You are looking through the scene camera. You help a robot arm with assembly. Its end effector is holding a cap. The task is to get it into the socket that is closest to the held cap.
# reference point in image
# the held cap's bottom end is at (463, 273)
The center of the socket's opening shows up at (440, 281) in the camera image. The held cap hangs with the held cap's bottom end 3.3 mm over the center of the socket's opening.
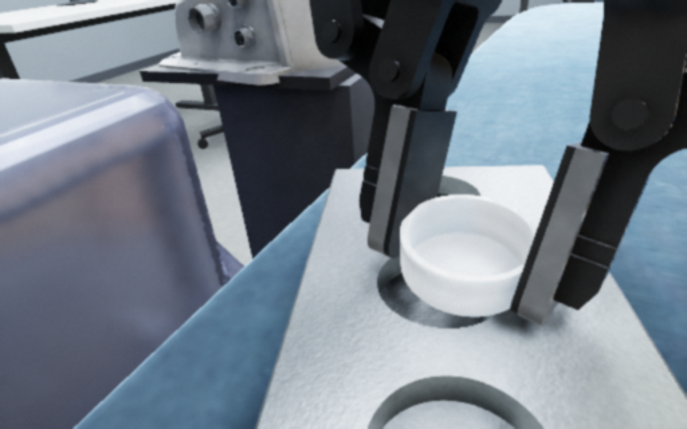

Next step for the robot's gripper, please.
Tilt the cap's rear end 5° to the far side, pivoting on its leading end. Move the cap 5.6 mm left. Then slide it straight in.
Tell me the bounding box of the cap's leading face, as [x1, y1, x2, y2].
[402, 234, 528, 320]
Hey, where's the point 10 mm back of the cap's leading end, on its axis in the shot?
(467, 242)
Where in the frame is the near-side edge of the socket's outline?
(436, 327)
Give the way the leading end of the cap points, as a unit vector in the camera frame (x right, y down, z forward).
[0.07, 0.80, 0.59]
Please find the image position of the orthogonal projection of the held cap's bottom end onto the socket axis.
(441, 271)
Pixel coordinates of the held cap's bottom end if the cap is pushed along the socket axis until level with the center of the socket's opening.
(462, 283)
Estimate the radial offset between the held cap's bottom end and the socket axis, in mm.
5.6 mm
